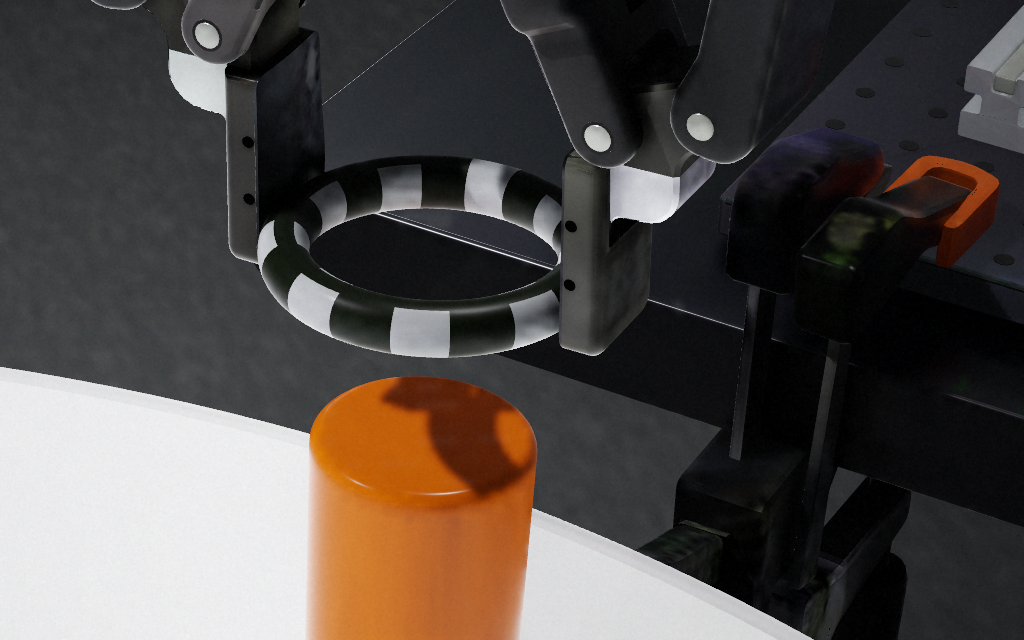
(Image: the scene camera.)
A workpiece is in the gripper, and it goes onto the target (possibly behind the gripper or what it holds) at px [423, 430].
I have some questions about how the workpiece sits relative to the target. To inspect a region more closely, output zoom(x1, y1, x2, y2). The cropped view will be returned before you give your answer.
zoom(200, 120, 670, 590)
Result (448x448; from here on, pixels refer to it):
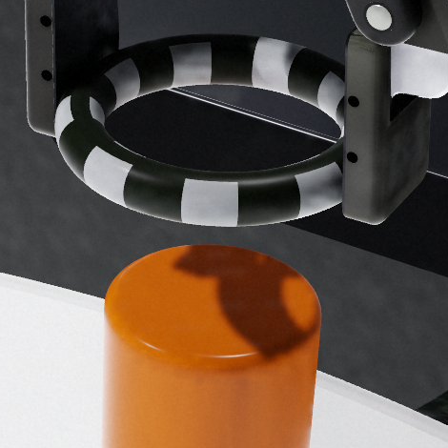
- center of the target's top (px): (213, 295)
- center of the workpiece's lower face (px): (222, 149)
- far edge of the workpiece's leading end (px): (226, 73)
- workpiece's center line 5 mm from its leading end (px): (222, 125)
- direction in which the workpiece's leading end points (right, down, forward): [-0.04, 0.86, 0.50]
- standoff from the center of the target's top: 32.8 mm
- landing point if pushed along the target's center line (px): (213, 301)
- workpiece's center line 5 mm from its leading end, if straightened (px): (223, 126)
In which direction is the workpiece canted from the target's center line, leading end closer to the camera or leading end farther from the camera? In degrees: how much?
2° closer
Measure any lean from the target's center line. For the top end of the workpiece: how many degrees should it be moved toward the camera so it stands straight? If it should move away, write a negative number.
+2°
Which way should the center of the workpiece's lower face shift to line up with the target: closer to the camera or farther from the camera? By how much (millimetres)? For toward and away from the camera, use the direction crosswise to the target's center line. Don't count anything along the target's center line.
2.0 mm farther
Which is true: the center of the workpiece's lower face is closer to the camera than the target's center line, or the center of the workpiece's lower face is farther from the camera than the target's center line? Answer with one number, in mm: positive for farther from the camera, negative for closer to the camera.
-2.0
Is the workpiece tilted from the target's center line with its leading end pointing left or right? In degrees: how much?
1° right
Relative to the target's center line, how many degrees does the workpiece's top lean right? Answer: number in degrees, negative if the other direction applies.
-1
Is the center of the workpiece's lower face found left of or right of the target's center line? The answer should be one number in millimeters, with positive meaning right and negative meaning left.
0.1
